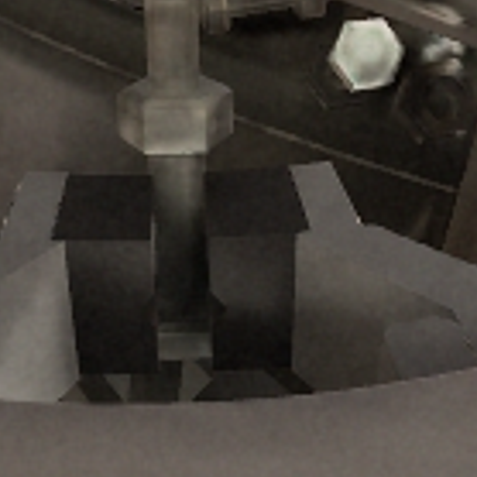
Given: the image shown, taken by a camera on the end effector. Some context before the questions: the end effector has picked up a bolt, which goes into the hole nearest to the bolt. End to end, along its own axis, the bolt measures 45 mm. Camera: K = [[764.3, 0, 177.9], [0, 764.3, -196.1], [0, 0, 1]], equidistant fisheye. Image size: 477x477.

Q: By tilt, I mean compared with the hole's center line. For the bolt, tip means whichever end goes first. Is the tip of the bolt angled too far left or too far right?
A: Too far right

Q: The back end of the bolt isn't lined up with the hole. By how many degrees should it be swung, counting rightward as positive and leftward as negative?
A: +6°

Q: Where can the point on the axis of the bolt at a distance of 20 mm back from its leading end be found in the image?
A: [178, 199]

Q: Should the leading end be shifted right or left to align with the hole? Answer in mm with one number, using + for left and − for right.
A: 3

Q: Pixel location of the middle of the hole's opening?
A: [156, 377]

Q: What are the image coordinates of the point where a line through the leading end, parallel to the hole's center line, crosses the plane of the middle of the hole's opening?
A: [181, 362]

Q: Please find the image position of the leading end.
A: [183, 336]

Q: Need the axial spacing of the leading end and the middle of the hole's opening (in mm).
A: 4 mm

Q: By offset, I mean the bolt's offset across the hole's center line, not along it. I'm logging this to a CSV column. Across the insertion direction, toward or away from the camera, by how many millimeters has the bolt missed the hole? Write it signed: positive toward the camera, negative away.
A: -3

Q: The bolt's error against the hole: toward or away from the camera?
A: Away

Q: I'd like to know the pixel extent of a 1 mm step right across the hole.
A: 8.4

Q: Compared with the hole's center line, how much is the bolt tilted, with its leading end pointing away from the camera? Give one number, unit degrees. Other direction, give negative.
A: 0

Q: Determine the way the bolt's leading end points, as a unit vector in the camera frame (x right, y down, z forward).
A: [0.03, 1.00, -0.06]

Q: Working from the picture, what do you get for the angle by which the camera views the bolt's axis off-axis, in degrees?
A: 53 degrees
